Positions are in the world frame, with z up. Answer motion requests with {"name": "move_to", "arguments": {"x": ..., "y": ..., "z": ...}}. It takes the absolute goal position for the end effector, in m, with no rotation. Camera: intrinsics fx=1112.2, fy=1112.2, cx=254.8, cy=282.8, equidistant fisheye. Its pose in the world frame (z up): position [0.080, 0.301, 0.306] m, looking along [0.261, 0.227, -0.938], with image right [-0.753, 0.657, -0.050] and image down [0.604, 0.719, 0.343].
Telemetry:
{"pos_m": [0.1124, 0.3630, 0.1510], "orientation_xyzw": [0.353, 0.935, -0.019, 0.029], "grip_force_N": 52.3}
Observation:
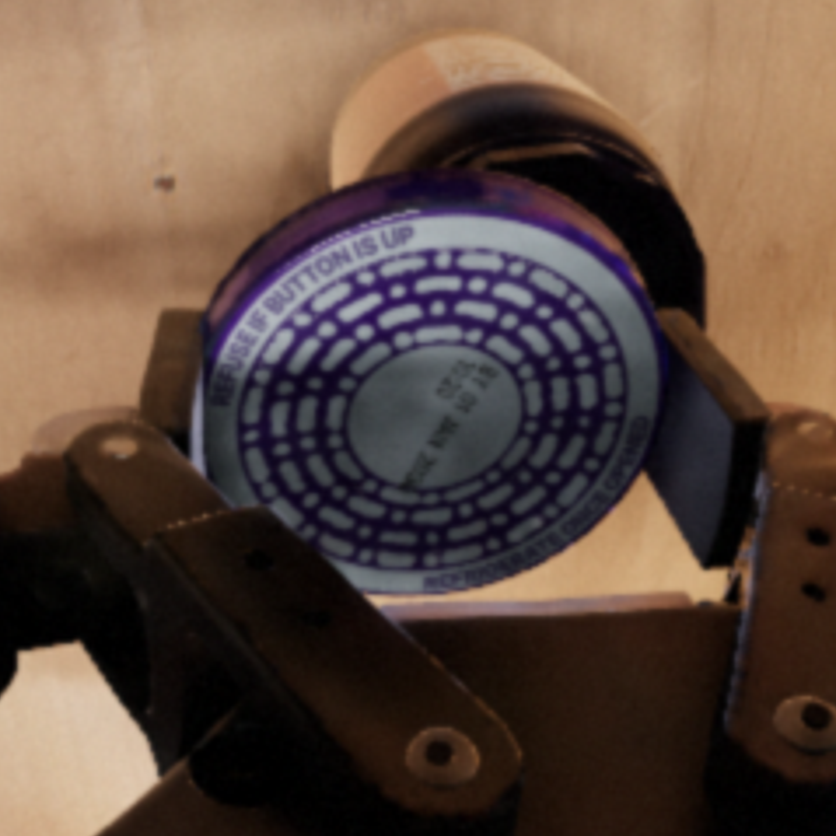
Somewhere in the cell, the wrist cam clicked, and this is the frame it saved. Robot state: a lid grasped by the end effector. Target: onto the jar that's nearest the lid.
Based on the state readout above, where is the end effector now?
[0.1124, 0.3630, 0.1510]
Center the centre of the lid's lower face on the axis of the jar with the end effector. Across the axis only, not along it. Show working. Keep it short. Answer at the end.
Now at [0.1124, 0.3630, 0.1510]
Move by [-0.0161, 0.0189, 0.0000]
x: 0.1124 - 0.0161 = 0.0963
y: 0.3630 + 0.0189 = 0.3819
z: 0.1510 + 0.0000 = 0.1510
So: {"name": "move_to", "arguments": {"x": 0.0963, "y": 0.3819, "z": 0.1510}}
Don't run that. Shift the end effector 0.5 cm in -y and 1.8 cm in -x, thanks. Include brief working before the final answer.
Now at [0.1124, 0.3630, 0.1510]
Move by [-0.0180, -0.0050, 0.0000]
x: 0.1124 - 0.0180 = 0.0944
y: 0.3630 - 0.0050 = 0.3580
z: 0.1510 + 0.0000 = 0.1510
So: {"name": "move_to", "arguments": {"x": 0.0944, "y": 0.3580, "z": 0.1510}}
